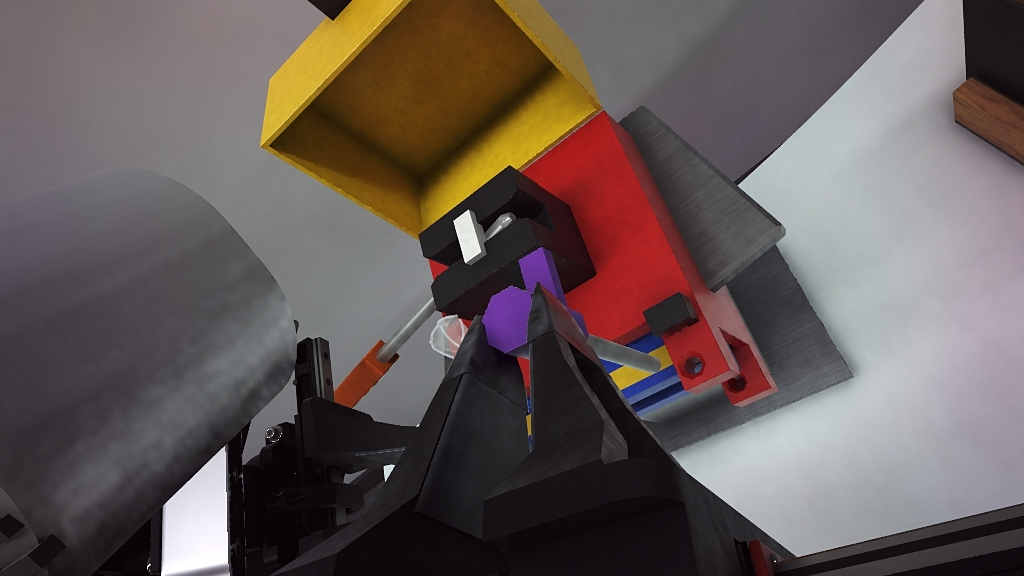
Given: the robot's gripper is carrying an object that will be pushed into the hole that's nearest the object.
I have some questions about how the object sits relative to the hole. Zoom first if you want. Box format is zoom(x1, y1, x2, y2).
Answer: zoom(570, 300, 710, 440)
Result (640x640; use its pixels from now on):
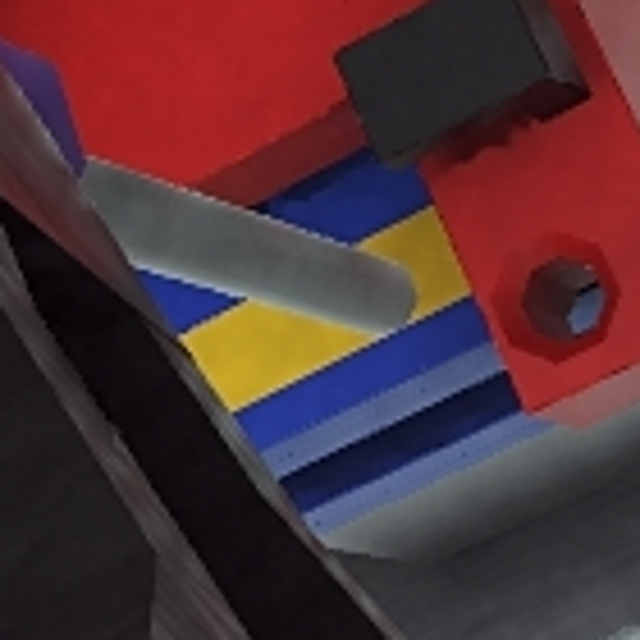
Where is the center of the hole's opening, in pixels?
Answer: x=554, y=296
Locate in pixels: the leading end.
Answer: x=404, y=304
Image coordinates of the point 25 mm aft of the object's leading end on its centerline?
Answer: x=272, y=262
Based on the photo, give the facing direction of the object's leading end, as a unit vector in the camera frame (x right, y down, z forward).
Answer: [0.58, 0.23, 0.78]
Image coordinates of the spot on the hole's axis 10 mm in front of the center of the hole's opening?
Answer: x=512, y=279
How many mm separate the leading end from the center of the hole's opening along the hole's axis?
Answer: 33 mm
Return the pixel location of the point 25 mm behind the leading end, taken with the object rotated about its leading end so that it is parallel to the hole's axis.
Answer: x=265, y=256
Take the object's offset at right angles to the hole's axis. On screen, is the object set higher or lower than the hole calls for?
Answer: lower
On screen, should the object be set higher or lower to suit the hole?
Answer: higher
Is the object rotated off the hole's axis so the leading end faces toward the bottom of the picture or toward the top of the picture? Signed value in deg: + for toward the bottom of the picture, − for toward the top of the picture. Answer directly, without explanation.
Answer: -1
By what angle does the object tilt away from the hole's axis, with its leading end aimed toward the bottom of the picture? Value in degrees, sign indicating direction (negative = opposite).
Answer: -1
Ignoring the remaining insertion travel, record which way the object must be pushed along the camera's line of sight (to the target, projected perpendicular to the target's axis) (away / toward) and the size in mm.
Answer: Away, 2 mm
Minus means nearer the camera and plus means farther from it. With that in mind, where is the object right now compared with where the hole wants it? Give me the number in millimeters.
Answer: -2 mm
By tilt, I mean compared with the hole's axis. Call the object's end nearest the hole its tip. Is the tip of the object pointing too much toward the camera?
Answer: No
